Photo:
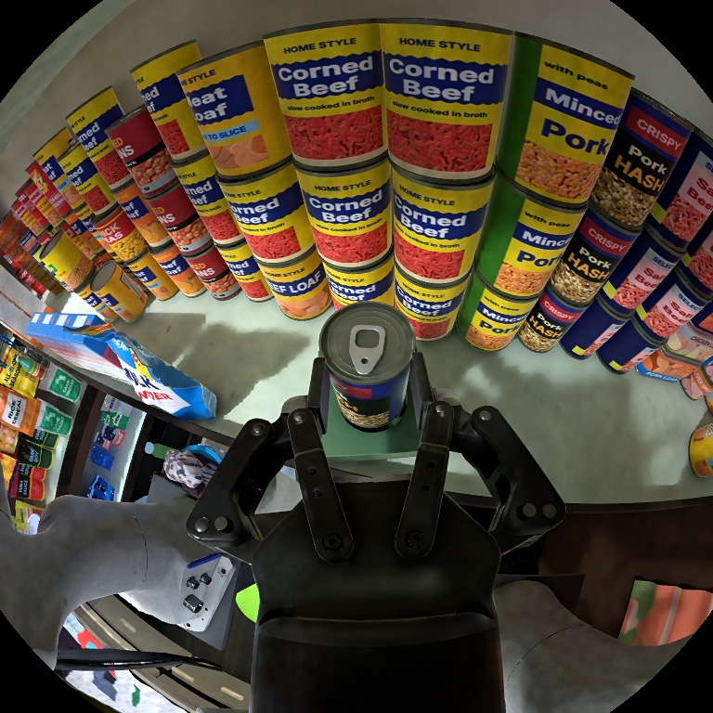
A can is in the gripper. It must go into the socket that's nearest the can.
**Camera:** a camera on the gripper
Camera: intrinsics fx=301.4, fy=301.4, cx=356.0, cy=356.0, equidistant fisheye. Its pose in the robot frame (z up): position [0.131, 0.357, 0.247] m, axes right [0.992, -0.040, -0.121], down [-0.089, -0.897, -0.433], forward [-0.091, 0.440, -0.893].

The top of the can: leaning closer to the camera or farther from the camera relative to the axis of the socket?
Farther
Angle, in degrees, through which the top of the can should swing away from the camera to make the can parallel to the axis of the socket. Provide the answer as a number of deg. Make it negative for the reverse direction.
-3
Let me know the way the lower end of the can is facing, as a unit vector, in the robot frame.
[-0.05, -0.06, -1.00]
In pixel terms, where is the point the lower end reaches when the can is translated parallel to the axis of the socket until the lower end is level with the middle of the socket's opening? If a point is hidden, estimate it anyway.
(371, 398)
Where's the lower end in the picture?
(371, 395)
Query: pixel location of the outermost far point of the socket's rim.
(365, 367)
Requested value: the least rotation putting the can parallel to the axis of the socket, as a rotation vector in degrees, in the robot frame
[4, -3, 0]
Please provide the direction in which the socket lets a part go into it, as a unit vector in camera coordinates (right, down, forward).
[0.12, 0.43, 0.89]
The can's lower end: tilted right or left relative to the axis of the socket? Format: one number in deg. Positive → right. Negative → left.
-4
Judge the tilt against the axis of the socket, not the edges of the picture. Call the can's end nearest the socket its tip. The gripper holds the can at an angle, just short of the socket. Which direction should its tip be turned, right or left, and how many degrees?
Right, 4 degrees
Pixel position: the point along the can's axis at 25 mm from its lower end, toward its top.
(370, 382)
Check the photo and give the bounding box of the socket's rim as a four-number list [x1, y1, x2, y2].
[338, 366, 407, 432]
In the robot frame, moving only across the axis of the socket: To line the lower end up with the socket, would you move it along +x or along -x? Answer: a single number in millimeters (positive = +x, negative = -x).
0.6
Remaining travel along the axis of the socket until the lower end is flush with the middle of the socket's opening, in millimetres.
Can't tell exactly from this far: probably 0 to 12 mm. A closer look would settle it.
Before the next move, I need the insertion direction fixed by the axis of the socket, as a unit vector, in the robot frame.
[0.00, 0.00, -1.00]
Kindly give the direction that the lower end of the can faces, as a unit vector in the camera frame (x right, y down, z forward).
[0.07, 0.49, 0.87]
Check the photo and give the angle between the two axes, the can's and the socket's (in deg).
5
